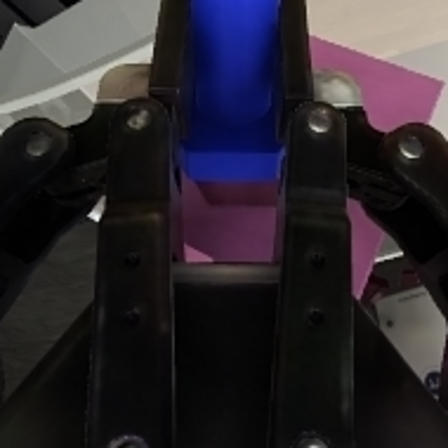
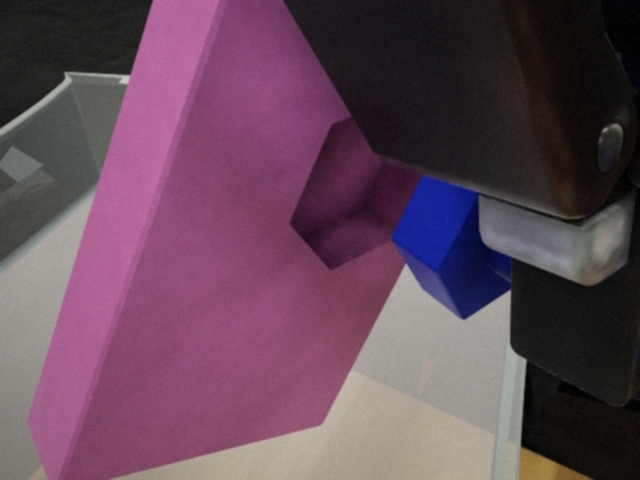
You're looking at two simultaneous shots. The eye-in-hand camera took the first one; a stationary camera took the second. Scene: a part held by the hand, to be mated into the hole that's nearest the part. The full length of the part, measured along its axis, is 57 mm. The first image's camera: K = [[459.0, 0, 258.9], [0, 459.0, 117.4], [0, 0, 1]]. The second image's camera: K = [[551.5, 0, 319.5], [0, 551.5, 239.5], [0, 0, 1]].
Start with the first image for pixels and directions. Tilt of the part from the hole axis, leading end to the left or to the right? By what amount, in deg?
0°
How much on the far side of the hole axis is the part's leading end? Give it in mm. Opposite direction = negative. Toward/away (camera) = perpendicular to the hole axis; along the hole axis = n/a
-10.9
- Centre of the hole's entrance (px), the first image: (245, 157)
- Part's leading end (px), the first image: (233, 128)
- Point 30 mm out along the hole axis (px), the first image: (248, 101)
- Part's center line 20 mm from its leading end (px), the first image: (233, 81)
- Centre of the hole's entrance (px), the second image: (370, 187)
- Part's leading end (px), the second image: (473, 194)
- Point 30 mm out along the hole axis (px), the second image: (457, 245)
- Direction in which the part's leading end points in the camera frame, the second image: [-0.60, -0.50, 0.62]
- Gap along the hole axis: 28.1 mm
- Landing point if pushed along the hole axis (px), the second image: (387, 144)
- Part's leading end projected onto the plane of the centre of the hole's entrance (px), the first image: (231, 180)
